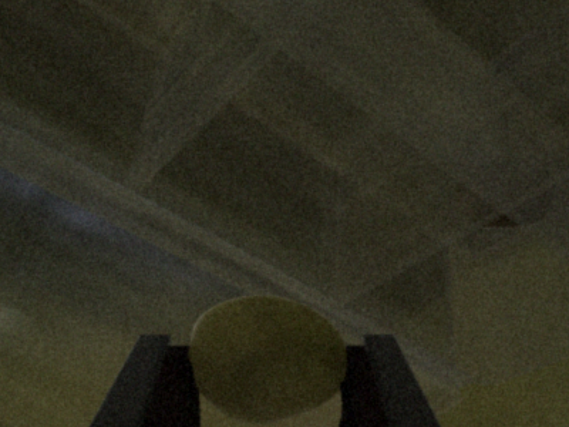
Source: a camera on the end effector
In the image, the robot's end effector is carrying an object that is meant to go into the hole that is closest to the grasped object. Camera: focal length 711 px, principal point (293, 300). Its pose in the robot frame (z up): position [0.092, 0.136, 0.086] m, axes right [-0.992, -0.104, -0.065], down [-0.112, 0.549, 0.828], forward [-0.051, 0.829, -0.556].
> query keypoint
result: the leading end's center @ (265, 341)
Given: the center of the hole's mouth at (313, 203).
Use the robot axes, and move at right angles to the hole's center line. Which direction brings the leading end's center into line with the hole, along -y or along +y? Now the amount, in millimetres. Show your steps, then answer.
Move right ≈ 4.2 mm, along [-1.00, -0.05, 0.00]
Move to the far side ≈ -2.0 mm, along [-0.05, 1.00, 0.00]
y: 4.2 × -0.05 + -2.0 × 1.0 = -2.2 mm
Final answer: -y, 2.2 mm
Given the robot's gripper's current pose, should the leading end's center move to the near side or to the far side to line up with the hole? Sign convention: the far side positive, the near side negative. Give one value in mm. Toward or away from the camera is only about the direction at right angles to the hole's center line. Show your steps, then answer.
Leading end at (265, 341), hole at (313, 203)
Gap along the axis ≈ 18.7 mm
Pushed straight in, it lands at (278, 211)
Its miss has a component of 10.8 px to the far side
Scale that way ≈ 5.44 px/mm
Offset = 10.8 / 5.44 = 2.0 mm
Final answer: -2.0
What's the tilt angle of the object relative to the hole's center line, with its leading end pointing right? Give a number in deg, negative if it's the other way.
-1
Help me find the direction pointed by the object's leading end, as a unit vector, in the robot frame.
[0.01, 0.27, -0.96]
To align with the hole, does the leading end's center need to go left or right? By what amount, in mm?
right, 4.2 mm
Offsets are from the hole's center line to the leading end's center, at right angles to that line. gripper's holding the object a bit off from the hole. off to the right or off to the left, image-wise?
to the left
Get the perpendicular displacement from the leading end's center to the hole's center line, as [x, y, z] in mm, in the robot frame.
[-4.1, -2.2, 0.0]
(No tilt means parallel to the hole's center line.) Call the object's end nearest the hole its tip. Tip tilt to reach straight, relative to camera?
15° toward the camera.
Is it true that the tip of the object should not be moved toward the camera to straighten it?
No
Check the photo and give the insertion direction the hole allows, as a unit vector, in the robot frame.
[0.00, 0.00, -1.00]
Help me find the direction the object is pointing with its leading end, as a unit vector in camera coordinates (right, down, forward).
[0.03, -0.65, 0.76]
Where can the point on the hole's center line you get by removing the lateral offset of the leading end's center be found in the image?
(305, 335)
